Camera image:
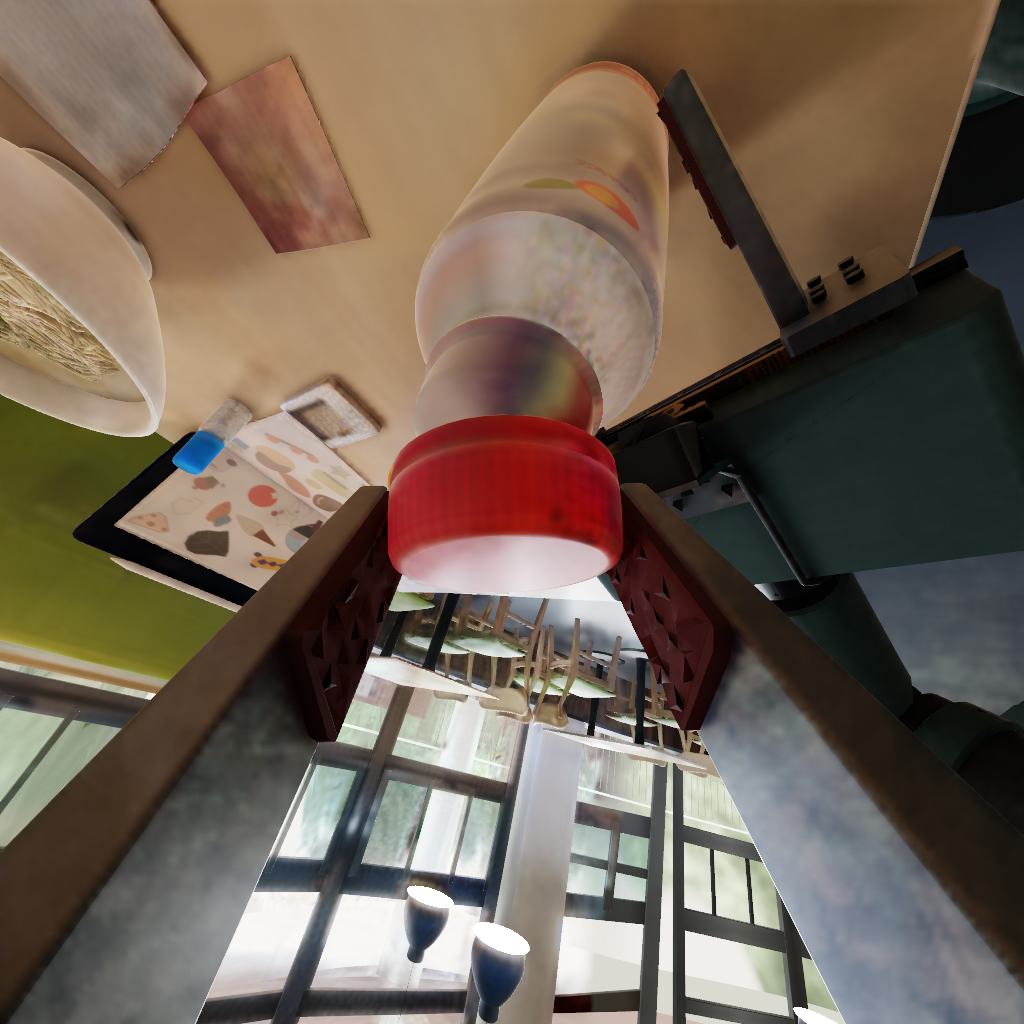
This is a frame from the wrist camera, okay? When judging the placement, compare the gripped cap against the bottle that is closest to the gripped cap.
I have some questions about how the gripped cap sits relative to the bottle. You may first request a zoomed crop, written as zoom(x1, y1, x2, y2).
zoom(250, 250, 590, 590)
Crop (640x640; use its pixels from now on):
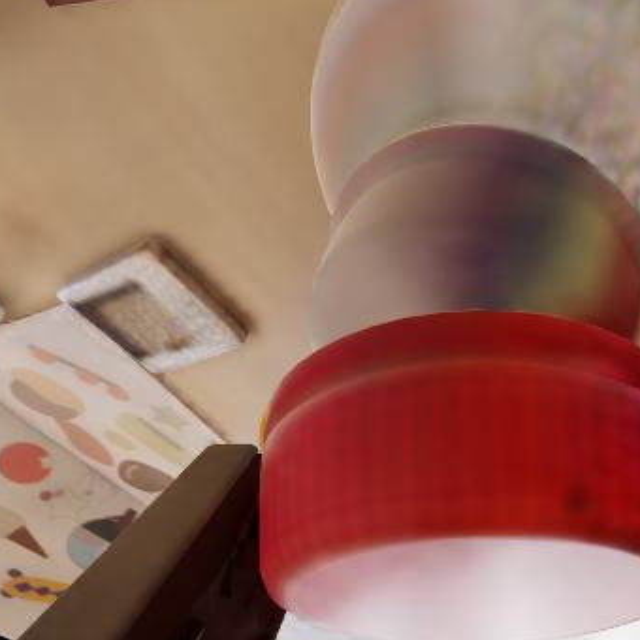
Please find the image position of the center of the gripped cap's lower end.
(479, 438)
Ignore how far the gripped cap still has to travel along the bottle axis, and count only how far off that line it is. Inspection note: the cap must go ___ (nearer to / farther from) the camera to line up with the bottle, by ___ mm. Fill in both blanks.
Farther from, 0.9 mm
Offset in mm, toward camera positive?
0.9 mm
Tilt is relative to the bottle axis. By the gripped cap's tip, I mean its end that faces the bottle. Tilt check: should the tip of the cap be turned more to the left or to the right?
right
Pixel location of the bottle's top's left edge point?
(303, 317)
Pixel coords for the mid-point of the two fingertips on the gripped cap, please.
(479, 519)
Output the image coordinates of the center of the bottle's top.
(465, 371)
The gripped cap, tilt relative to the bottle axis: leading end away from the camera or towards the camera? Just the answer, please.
towards
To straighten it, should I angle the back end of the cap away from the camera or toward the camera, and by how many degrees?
Toward the camera, 5 degrees
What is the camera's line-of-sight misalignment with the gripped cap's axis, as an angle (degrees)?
61°
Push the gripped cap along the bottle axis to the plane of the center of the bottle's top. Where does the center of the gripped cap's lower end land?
(498, 377)
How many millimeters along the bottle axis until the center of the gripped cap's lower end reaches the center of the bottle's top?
8.4 mm
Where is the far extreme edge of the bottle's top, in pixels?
(439, 459)
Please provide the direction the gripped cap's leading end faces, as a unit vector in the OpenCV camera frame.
[-0.03, -0.91, 0.41]
